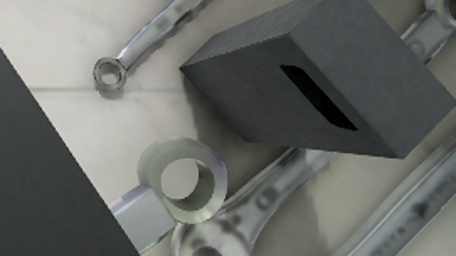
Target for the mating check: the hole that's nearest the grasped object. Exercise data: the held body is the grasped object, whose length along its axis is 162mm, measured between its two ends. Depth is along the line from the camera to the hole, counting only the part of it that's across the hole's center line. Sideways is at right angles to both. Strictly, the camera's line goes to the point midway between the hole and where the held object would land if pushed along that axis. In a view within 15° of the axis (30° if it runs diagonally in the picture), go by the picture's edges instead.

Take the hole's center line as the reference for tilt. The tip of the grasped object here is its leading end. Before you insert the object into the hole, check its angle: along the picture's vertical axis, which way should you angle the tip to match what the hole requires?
Up
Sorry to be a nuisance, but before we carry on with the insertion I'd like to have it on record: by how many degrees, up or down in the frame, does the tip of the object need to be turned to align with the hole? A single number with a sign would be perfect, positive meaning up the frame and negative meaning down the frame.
+9°
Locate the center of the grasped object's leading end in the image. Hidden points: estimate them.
(216, 155)
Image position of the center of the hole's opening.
(316, 97)
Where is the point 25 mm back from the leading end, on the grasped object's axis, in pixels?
(142, 207)
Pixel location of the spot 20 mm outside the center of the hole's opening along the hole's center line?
(267, 146)
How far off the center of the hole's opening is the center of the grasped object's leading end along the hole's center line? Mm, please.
32 mm
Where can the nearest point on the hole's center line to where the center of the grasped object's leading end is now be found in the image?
(236, 176)
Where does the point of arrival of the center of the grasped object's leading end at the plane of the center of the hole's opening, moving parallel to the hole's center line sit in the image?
(295, 78)
